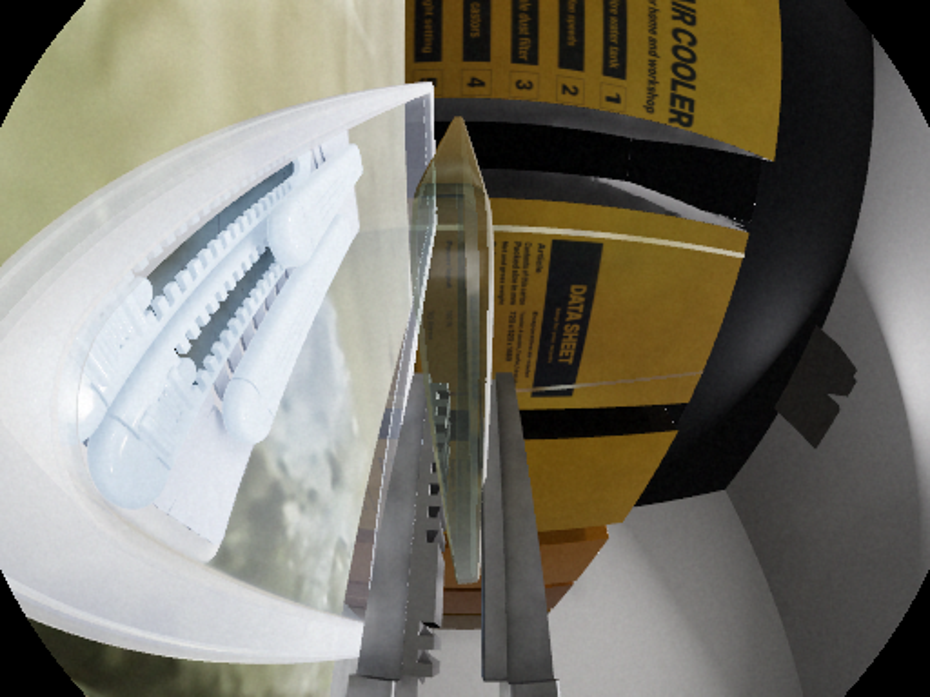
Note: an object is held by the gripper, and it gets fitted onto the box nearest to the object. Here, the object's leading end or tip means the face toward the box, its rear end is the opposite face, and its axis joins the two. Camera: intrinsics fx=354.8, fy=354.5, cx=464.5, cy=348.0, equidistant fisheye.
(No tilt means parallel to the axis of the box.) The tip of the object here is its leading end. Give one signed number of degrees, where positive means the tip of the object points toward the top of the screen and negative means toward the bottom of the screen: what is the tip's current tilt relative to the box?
-2
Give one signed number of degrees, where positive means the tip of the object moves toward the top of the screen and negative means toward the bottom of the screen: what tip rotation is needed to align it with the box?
2
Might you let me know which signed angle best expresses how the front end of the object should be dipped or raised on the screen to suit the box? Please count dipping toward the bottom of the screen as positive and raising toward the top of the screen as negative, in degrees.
-2°
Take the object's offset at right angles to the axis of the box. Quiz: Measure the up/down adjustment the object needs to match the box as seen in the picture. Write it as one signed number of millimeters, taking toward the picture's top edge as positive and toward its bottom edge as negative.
+4.8 mm
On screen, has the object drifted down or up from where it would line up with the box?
Down
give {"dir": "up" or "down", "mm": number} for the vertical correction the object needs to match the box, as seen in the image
{"dir": "up", "mm": 4.8}
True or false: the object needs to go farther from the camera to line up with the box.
False
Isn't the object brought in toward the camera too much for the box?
No
